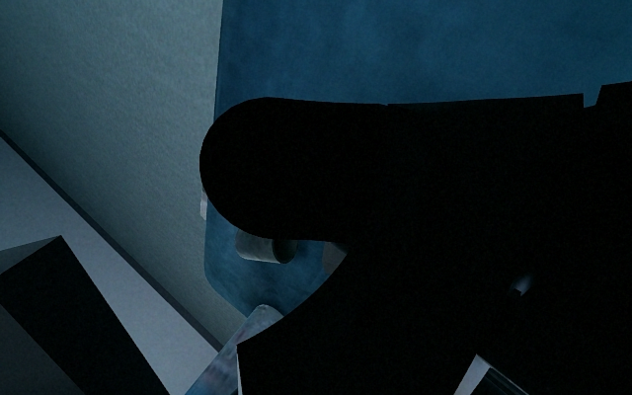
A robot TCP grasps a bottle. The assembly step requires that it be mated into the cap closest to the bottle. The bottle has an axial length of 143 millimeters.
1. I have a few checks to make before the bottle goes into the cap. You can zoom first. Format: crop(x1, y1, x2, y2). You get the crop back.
crop(260, 170, 370, 280)
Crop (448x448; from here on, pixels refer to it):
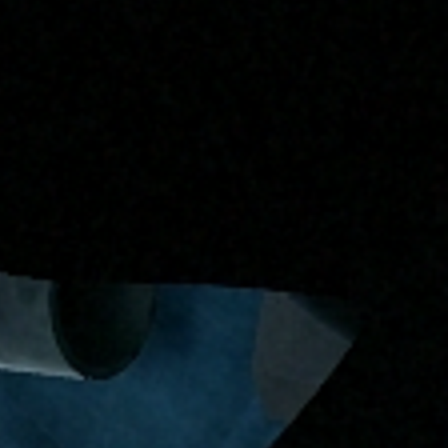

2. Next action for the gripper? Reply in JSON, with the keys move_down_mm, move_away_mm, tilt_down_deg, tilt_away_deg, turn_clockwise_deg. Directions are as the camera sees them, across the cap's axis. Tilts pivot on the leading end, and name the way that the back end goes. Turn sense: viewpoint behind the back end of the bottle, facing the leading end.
{"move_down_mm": -4.7, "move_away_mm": 0.3, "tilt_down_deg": -7, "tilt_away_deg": -1, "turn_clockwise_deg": 0}
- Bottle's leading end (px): [291, 334]
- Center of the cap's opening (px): [109, 289]
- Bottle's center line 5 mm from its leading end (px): [325, 342]
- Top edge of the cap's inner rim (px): [116, 213]
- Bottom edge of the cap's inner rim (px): [101, 368]
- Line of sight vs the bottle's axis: 66 degrees
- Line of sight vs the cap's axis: 52 degrees
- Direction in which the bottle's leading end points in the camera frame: [-0.86, -0.06, 0.51]
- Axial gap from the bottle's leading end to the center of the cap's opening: 32 mm
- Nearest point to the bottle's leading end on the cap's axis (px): [294, 298]
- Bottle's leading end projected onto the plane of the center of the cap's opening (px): [104, 320]
